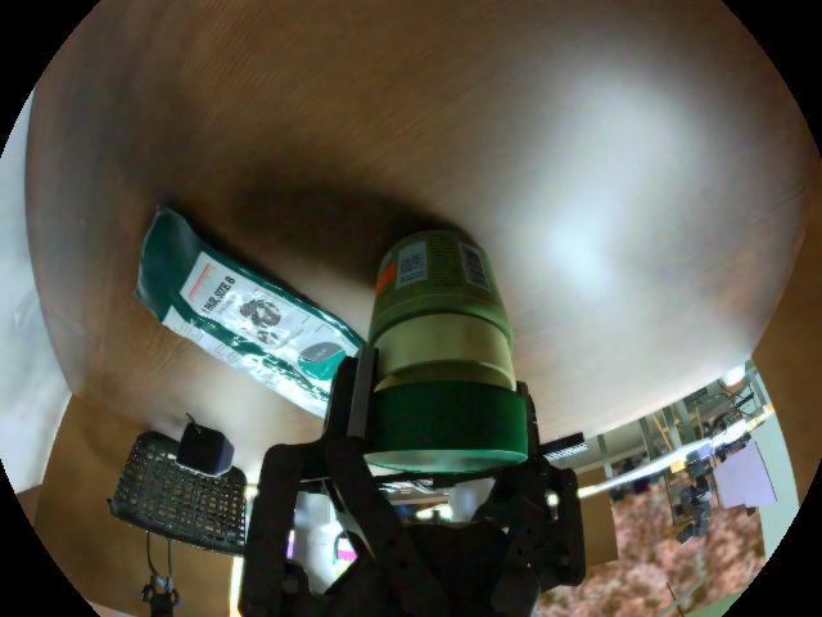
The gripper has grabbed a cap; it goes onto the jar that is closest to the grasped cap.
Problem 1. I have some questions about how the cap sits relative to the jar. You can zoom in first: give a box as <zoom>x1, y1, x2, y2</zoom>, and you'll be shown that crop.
<zoom>340, 310, 580, 550</zoom>
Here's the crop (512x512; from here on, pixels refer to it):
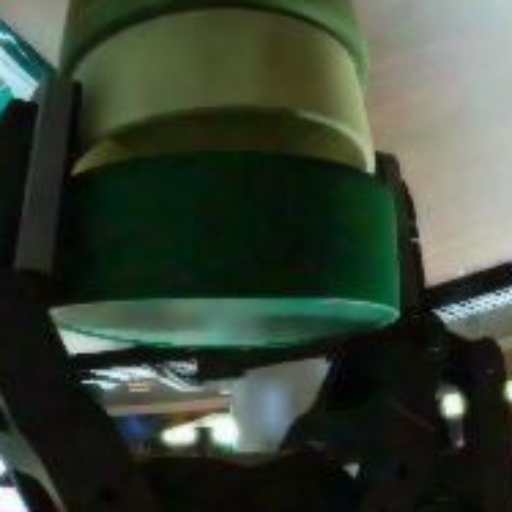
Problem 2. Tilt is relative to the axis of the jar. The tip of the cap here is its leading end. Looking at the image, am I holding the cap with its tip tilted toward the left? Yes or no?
No
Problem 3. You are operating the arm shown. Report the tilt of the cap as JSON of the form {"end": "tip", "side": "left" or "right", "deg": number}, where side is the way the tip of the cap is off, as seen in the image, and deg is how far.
{"end": "tip", "side": "right", "deg": 3}
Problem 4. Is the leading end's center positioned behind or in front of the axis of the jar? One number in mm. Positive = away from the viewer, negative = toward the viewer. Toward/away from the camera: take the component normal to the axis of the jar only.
4.1
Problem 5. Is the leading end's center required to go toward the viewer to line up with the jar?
yes
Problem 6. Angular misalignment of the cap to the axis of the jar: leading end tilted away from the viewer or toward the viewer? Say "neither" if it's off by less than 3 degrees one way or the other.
toward
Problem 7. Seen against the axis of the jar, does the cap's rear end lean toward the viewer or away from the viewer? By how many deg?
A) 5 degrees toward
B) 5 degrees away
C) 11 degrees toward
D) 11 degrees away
B
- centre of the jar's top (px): (219, 189)
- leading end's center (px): (220, 218)
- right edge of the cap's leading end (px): (389, 211)
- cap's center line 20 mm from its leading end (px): (219, 317)
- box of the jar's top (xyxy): [62, 104, 374, 245]
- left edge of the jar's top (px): (64, 196)
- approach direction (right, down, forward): [0.01, -0.73, 0.68]
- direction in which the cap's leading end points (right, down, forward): [0.05, -0.79, 0.61]
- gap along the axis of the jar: 4.5 mm
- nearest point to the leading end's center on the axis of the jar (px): (221, 210)
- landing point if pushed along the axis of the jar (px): (219, 198)
